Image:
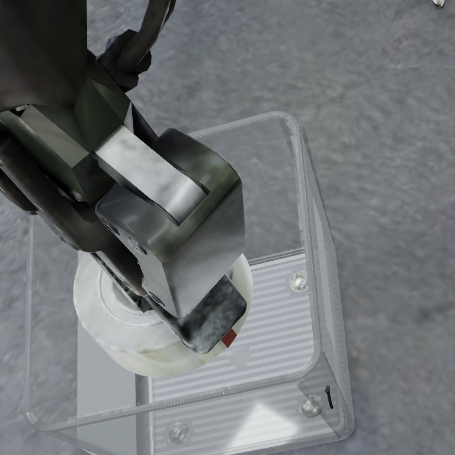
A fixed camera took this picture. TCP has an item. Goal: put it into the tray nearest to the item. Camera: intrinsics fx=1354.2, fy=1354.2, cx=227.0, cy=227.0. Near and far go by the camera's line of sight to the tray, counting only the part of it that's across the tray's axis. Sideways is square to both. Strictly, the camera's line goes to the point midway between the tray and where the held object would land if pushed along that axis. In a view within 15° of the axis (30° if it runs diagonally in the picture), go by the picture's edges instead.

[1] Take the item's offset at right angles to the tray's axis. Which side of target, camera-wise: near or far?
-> Near.
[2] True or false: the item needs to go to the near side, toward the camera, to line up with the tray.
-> False
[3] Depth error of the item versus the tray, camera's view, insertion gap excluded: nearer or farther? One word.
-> nearer
